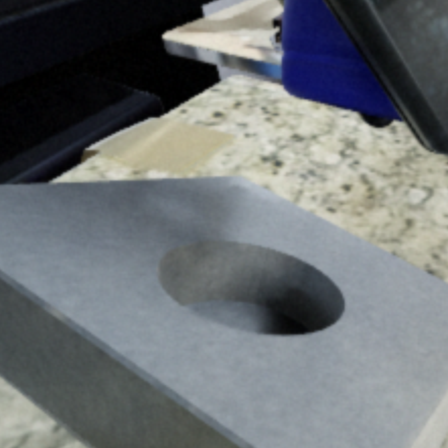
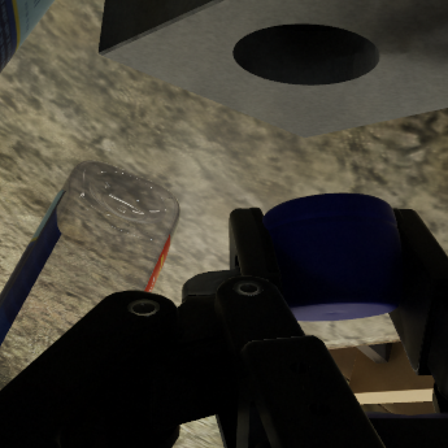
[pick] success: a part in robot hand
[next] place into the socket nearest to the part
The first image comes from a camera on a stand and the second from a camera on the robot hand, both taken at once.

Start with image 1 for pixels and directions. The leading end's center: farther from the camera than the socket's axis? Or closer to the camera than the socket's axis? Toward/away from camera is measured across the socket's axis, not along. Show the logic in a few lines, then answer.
Image 1: leading end at (369, 113), socket at (258, 282)
Image 2: leading end at (325, 211), socket at (305, 57)
Let g be the gap along the axis, d the offset away from image 1's camera, and s the offset to the right in image 1
s ≈ 11.0 mm
In image 1 it looks 32.5 mm out along the axis: 0.88 g + 0.46 d - 0.04 s = 32.5
In image 2 it looks 7.0 mm across the axis (right is positive): 0.95 d - 0.31 s = 7.0
Solving: g = 31.7 mm, d = 11.0 mm
Answer: farther

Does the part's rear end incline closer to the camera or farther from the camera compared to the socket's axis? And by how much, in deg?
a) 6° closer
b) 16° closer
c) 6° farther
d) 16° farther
c

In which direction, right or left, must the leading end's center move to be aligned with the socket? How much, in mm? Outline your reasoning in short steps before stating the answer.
Leading end at (369, 113), socket at (258, 282)
Gap along the axis ≈ 31.5 mm
Pushed straight in, it lands at (321, 273)
Its miss has a component of 58.8 px right
Scale that way ≈ 5.37 px/mm
Offset = 58.8 / 5.37 = 10.9 mm
Answer: left, 10.9 mm

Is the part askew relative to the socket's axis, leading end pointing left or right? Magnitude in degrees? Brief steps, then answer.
Leading end at (369, 113)
10 mm back along its center line: (380, 47)
If it were straight, that would be at (389, 49)
The difference has a component of 8.4 px left
At about 6.32 px/mm, that's 8.4 / 6.32 = 1.3 mm
Its rear end leans asin(1.3 / 10) = 7° that way, so its leading end points right
Answer: right, 7°
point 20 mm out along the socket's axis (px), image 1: (283, 172)
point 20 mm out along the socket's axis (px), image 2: (299, 144)
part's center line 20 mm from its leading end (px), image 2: (334, 297)
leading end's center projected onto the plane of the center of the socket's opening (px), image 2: (333, 82)
